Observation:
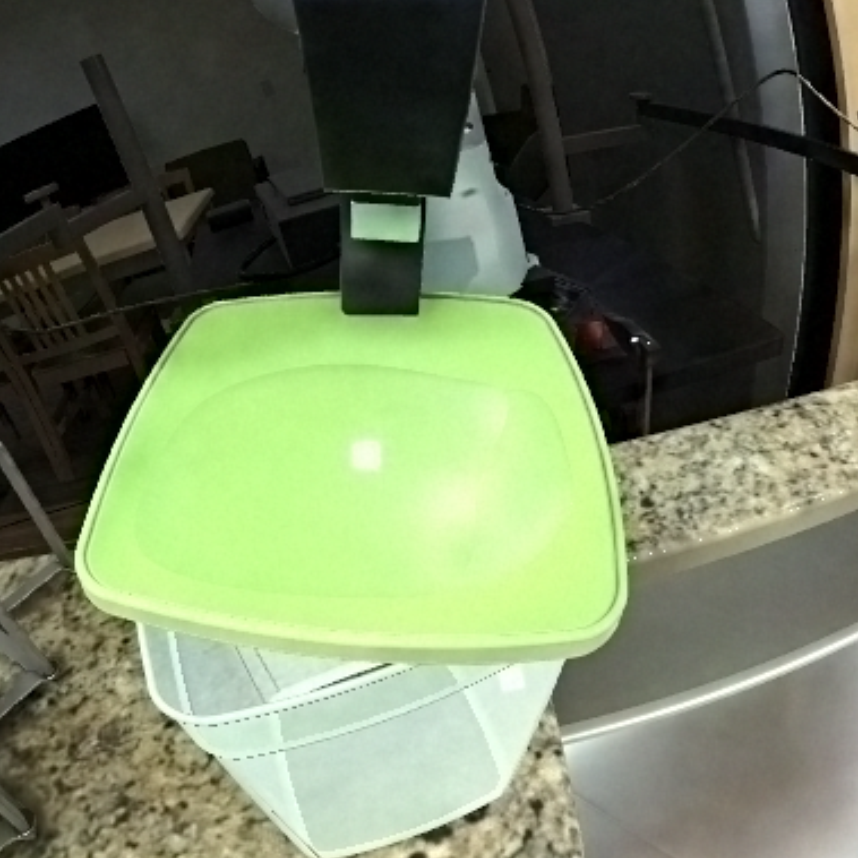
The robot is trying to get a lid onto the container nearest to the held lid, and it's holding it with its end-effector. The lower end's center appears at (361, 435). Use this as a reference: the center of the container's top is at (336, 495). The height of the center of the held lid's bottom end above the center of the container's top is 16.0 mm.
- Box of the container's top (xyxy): [124, 348, 656, 752]
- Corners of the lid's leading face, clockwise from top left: (189, 311), (551, 312), (643, 676), (45, 618)
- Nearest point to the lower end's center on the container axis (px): (323, 440)
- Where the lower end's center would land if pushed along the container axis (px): (372, 490)
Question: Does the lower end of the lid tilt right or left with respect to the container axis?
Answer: Left
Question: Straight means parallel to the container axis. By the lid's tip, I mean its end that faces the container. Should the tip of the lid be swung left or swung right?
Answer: It should be swung right.
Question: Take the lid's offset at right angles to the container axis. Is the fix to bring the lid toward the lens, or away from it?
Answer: Away from the lens, 1.4 mm.
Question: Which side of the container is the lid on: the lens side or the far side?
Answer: the lens side
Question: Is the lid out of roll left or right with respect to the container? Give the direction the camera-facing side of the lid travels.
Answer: Left
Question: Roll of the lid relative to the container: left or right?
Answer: Left
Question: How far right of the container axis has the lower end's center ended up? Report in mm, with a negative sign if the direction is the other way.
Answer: 8.9
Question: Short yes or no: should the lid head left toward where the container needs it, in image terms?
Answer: Yes
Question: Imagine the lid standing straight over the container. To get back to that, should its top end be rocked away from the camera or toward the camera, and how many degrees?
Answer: Away from the camera, 10.5 degrees.
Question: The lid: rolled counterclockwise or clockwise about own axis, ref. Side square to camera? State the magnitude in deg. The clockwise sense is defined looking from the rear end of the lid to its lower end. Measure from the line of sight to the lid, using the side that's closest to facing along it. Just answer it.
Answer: 3.8 degrees clockwise
